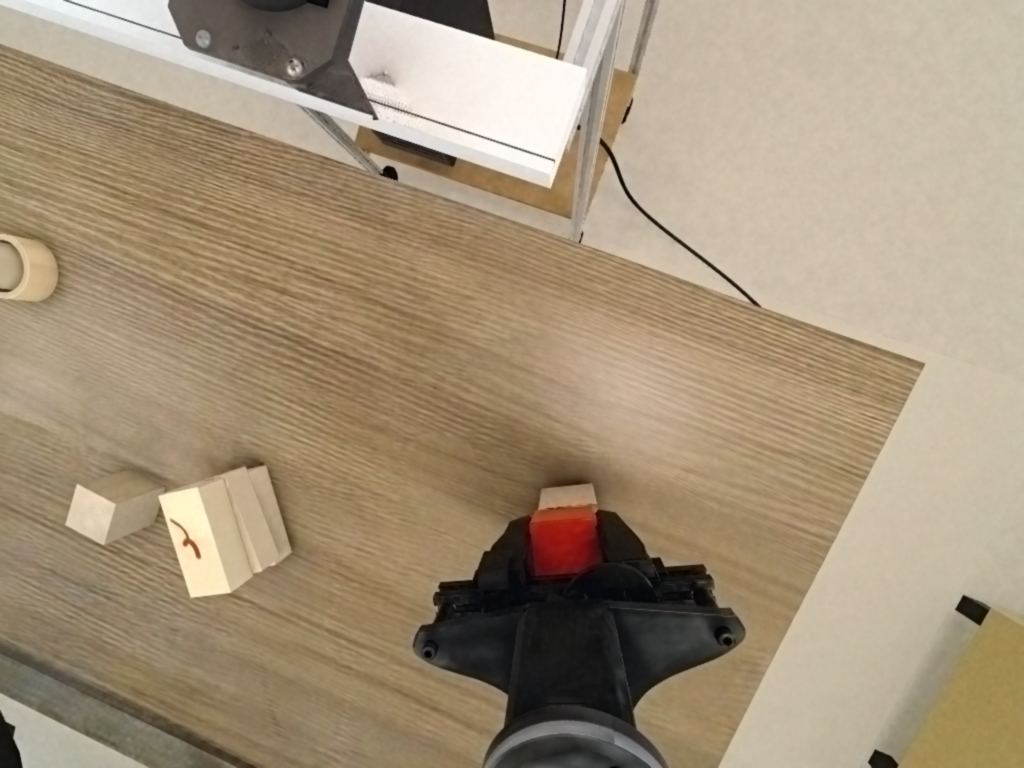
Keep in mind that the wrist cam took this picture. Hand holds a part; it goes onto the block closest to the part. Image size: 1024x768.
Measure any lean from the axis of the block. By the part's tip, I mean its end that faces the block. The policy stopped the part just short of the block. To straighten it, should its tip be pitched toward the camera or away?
Its tip should be pitched toward the camera.
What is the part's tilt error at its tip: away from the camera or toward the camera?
The tip is off by 14° away from the camera.
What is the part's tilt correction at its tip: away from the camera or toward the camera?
The tip needs 14° toward the camera.
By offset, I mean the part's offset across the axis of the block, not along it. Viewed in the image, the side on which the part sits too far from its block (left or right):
Left
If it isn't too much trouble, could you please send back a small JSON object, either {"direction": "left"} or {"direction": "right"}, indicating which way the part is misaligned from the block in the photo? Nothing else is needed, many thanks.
{"direction": "left"}
